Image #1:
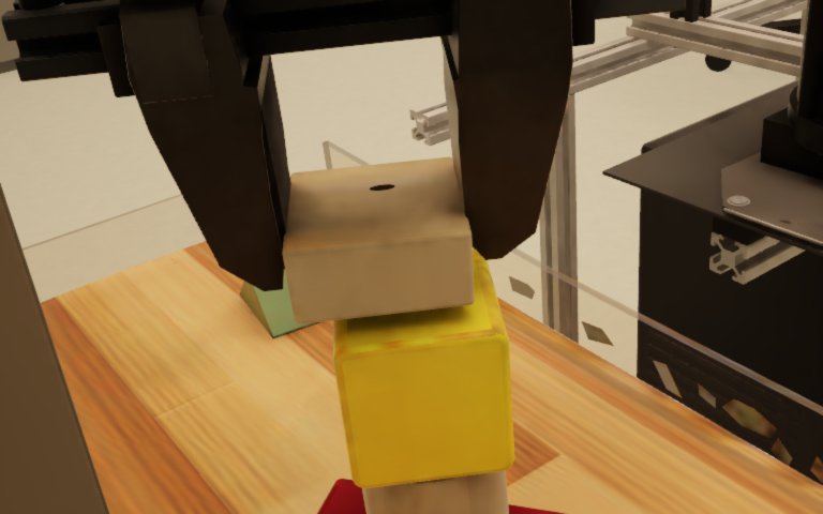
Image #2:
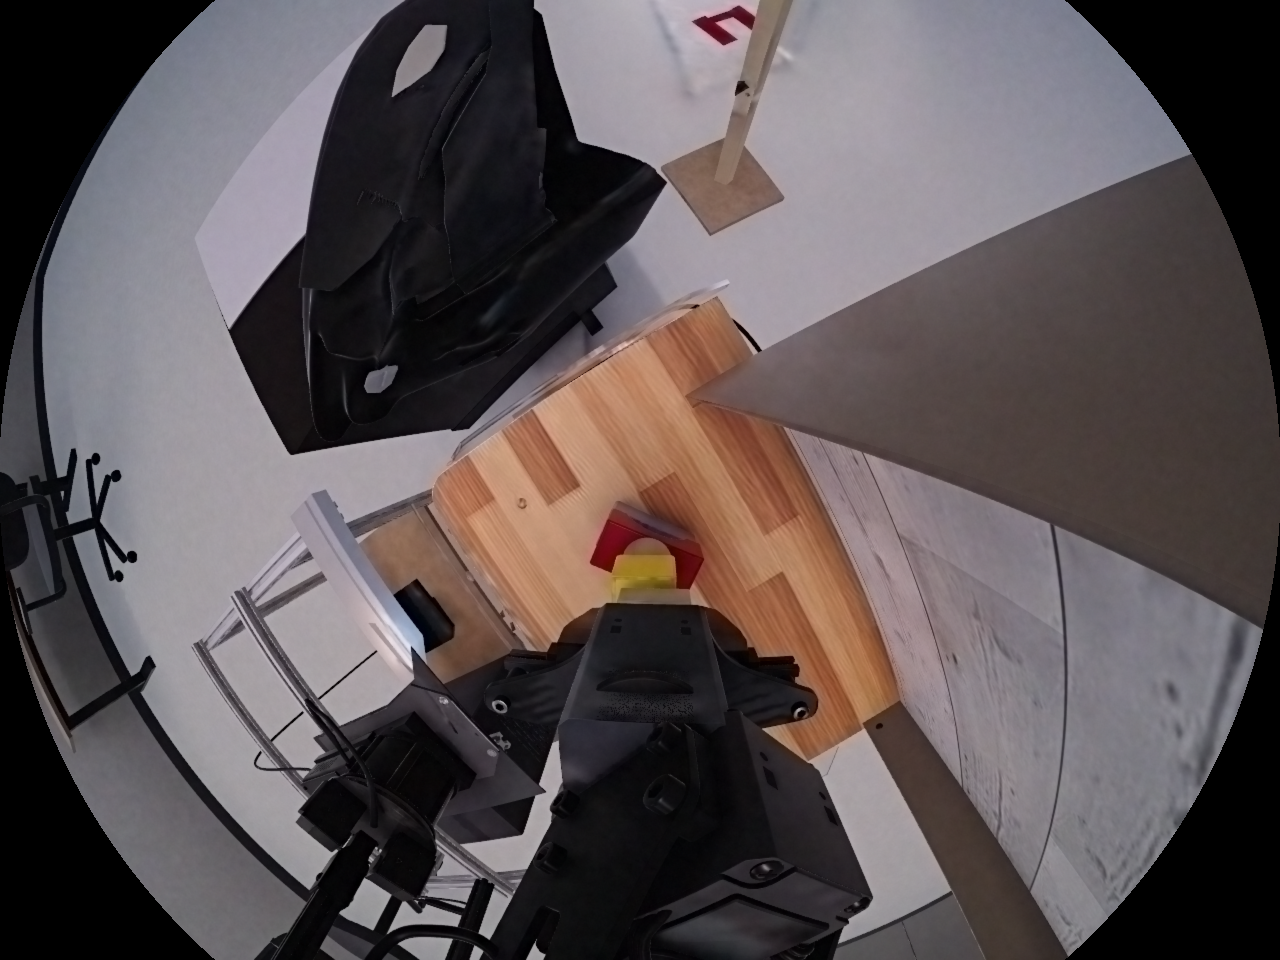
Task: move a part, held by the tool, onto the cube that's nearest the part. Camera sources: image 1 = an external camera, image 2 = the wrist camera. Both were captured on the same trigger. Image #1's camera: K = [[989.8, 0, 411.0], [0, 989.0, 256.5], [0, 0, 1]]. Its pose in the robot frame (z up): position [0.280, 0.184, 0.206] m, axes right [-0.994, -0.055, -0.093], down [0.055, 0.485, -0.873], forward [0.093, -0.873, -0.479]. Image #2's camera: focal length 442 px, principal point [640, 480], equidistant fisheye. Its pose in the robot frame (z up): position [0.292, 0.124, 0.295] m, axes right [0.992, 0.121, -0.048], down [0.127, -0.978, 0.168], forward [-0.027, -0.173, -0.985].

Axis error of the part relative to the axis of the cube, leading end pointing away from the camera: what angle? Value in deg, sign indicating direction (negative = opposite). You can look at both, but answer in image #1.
1
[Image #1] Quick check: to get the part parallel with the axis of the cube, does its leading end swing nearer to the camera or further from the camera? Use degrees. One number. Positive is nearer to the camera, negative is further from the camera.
1
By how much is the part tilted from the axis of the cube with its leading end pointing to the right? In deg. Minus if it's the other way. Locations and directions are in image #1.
0
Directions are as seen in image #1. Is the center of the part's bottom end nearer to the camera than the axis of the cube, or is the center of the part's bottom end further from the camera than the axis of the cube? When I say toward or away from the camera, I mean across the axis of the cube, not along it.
further
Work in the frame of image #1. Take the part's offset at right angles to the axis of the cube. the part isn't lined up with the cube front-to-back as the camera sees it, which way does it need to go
forward, toward the camera
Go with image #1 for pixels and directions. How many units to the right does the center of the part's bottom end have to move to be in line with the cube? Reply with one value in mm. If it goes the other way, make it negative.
5.1
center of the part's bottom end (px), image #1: [382, 271]
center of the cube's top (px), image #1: [414, 293]
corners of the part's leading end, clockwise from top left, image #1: [301, 240], [457, 223], [475, 306], [294, 326]
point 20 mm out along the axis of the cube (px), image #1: [402, 189]
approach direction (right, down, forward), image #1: [0.09, 0.87, 0.48]
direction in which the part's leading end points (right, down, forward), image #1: [0.10, 0.87, 0.49]
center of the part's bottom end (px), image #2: [654, 618]
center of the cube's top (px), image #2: [643, 608]
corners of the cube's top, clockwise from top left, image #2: [611, 576], [675, 578], [673, 637], [611, 635]
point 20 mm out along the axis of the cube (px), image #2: [640, 630]
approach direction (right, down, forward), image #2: [0.05, -0.17, 0.98]
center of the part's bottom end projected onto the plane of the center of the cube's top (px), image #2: [654, 615]
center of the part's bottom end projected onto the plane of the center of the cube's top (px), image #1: [384, 287]
